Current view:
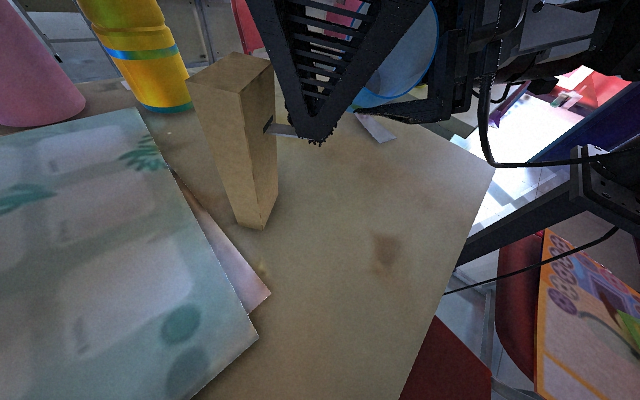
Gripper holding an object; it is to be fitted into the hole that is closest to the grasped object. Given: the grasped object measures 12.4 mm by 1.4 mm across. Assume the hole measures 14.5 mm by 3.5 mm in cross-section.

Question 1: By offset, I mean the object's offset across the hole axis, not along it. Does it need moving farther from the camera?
Yes.
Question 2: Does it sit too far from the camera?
No.
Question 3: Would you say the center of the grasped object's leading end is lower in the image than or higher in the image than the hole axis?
lower
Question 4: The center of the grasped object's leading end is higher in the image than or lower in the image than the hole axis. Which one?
lower
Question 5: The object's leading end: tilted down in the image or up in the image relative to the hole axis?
down
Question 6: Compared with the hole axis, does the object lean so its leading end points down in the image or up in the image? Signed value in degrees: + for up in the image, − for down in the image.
-6
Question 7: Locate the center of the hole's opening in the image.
[268, 124]
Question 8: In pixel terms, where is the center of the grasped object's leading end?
[269, 128]
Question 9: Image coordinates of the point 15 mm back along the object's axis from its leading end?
[293, 131]
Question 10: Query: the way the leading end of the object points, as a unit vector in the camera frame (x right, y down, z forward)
[-0.99, -0.15, 0.07]
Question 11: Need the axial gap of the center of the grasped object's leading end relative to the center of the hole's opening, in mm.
2.4 mm
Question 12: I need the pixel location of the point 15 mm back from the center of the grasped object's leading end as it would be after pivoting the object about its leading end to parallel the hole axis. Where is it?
[293, 134]
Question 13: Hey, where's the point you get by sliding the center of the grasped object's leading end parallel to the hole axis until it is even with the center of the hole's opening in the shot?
[265, 127]
